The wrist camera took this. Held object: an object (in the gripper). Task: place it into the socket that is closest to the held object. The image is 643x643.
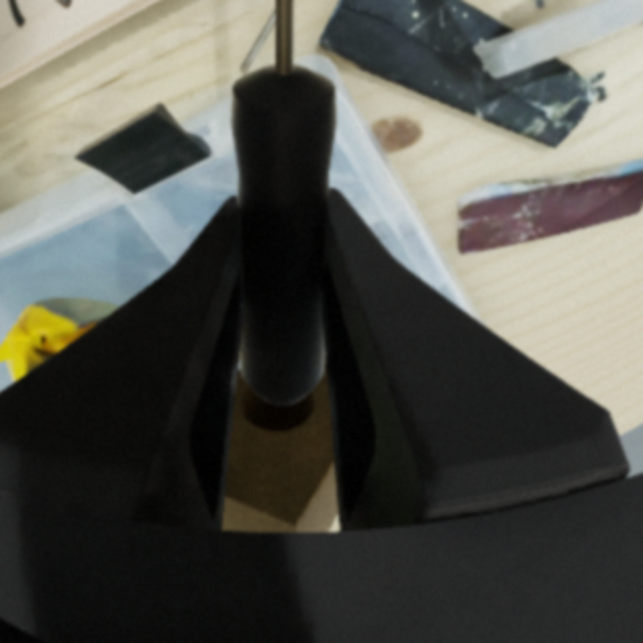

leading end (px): (282, 384)
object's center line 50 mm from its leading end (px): (282, 249)
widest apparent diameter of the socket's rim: 74 px
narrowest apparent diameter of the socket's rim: 54 px
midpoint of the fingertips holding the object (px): (283, 215)
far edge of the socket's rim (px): (276, 376)
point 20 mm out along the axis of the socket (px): (275, 361)
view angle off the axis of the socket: 37°
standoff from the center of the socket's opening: 23 mm
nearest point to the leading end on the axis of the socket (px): (275, 355)
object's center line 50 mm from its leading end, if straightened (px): (277, 236)
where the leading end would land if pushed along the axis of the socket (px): (283, 431)

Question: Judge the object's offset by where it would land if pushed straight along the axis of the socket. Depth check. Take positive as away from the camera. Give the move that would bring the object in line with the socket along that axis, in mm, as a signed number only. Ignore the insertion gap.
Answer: +11

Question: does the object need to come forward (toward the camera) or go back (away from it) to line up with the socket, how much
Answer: back, 11 mm

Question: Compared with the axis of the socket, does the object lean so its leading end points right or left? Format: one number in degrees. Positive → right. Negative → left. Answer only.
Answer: -1

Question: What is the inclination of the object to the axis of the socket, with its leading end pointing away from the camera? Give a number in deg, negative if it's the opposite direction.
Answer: 5

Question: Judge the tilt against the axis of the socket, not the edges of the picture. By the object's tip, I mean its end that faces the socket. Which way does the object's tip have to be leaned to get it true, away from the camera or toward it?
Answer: Toward
